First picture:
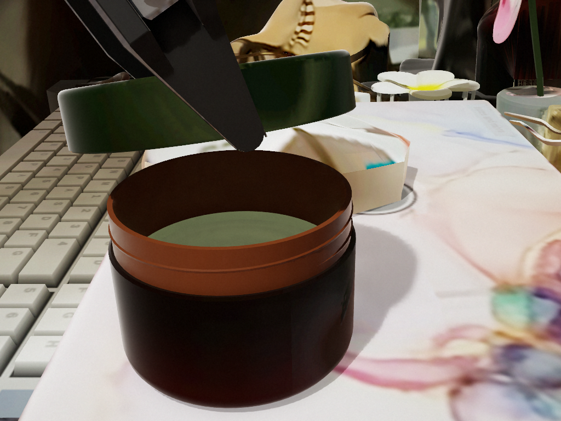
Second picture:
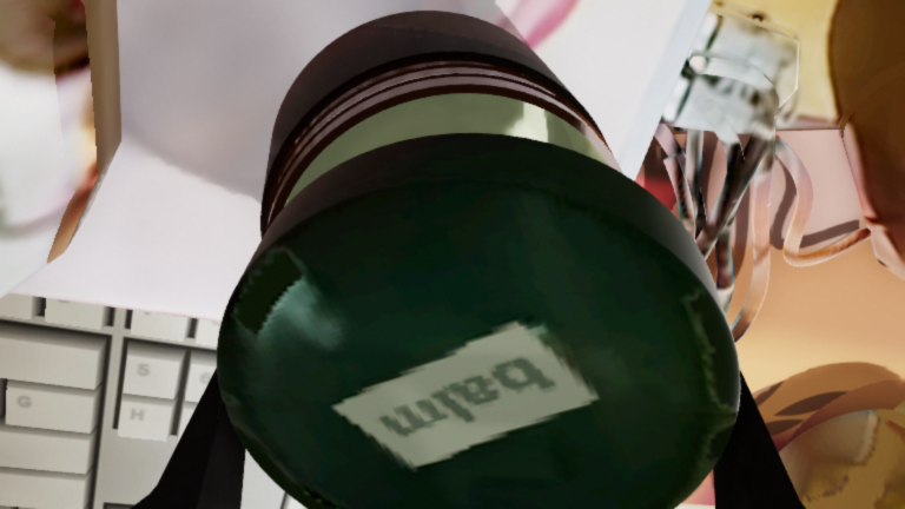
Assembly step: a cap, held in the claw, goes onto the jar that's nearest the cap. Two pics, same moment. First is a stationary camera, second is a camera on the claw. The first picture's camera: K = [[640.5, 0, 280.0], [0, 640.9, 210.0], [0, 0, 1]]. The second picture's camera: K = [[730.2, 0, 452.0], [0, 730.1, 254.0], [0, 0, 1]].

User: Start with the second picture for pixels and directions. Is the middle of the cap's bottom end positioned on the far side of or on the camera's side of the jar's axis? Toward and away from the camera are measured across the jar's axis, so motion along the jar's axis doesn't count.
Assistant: far side
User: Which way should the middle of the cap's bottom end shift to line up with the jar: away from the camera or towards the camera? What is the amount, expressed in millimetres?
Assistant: towards, 3.4 mm
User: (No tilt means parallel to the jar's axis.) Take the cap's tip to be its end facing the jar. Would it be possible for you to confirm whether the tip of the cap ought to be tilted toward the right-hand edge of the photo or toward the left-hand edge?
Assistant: It ought to be tilted toward the left-hand edge.
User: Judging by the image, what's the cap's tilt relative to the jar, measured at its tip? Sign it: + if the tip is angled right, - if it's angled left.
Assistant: 14°
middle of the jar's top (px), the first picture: [230, 191]
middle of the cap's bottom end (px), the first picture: [214, 126]
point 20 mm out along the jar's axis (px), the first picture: [226, 127]
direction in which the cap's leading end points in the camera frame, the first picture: [0.14, 0.96, 0.22]
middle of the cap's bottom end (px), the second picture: [476, 346]
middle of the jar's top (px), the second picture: [455, 266]
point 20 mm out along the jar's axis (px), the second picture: [474, 327]
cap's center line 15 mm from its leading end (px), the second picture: [470, 410]
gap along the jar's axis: 20.9 mm
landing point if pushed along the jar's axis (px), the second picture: [457, 281]
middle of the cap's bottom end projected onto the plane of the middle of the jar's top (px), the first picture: [219, 193]
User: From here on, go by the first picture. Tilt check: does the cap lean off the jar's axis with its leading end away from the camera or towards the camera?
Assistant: towards
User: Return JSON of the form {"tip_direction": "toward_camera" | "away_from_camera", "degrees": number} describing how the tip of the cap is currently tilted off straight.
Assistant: {"tip_direction": "toward_camera", "degrees": 13}
